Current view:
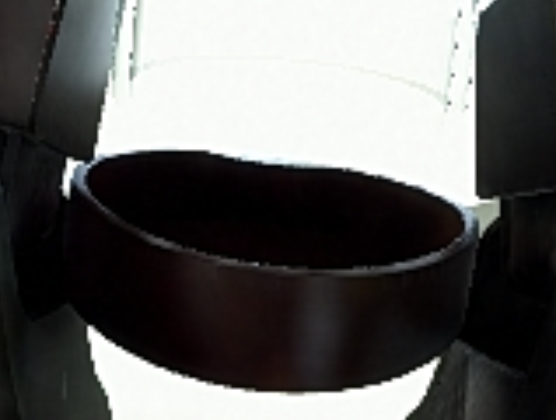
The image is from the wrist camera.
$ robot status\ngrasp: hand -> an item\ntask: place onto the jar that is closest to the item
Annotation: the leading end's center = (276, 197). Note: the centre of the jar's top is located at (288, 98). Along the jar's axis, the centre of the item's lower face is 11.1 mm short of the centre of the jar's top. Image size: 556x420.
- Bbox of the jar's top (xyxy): [110, 55, 465, 165]
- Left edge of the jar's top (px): (116, 74)
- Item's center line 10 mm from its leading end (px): (264, 276)
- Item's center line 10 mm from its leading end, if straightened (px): (268, 270)
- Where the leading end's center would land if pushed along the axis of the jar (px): (285, 106)
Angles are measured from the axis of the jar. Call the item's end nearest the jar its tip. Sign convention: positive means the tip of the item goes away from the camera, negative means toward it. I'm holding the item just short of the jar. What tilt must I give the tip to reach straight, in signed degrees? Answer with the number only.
-9.8
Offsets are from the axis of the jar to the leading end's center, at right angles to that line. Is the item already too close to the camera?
Yes
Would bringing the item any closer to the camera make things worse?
Yes
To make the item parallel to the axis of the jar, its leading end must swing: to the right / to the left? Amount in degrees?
Left, 1.9 deg
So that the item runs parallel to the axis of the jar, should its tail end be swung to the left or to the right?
Right
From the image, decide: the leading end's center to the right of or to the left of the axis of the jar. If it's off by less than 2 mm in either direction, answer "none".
none
